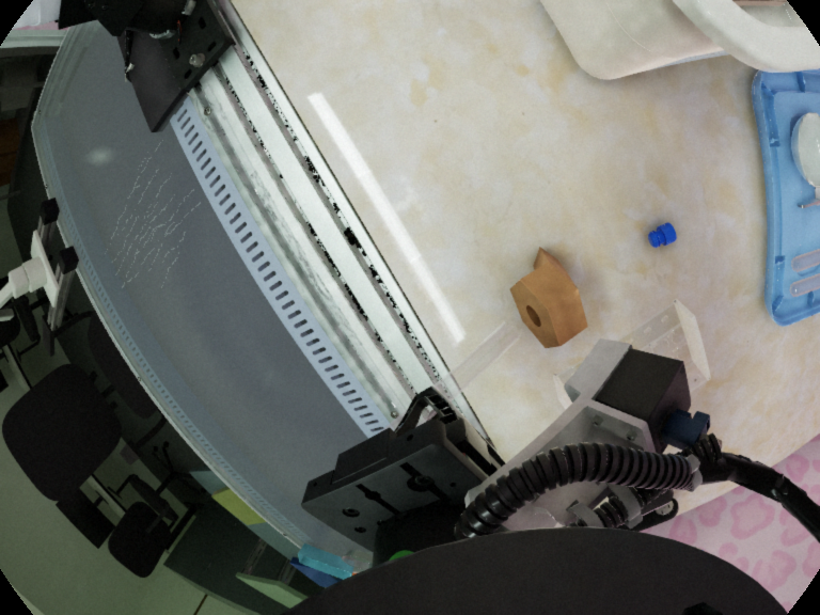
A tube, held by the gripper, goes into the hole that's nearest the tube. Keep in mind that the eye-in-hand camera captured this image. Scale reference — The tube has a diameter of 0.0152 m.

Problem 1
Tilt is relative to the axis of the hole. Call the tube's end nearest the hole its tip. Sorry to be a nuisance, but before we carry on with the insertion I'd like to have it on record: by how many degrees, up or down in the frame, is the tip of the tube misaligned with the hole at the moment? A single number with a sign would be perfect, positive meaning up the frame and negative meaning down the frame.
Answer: +11°
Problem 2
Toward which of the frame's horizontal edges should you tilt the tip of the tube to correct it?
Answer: Toward the bottom edge
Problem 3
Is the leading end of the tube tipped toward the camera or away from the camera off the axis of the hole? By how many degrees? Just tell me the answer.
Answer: Away, 1°
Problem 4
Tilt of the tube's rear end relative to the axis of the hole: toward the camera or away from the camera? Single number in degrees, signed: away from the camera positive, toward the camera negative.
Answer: -1
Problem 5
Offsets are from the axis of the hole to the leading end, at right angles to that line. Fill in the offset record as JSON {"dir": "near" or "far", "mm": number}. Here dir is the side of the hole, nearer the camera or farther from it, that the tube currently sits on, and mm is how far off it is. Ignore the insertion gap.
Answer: {"dir": "far", "mm": 3.3}
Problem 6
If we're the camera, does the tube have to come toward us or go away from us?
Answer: toward us
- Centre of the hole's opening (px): (533, 316)
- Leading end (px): (511, 330)
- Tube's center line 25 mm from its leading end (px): (484, 355)
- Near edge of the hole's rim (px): (537, 313)
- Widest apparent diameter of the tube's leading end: 23 px
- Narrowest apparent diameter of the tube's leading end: 6 px
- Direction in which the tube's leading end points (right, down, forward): [0.75, -0.65, 0.08]
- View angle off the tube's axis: 75°
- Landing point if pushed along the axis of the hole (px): (532, 316)
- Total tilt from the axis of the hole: 11°
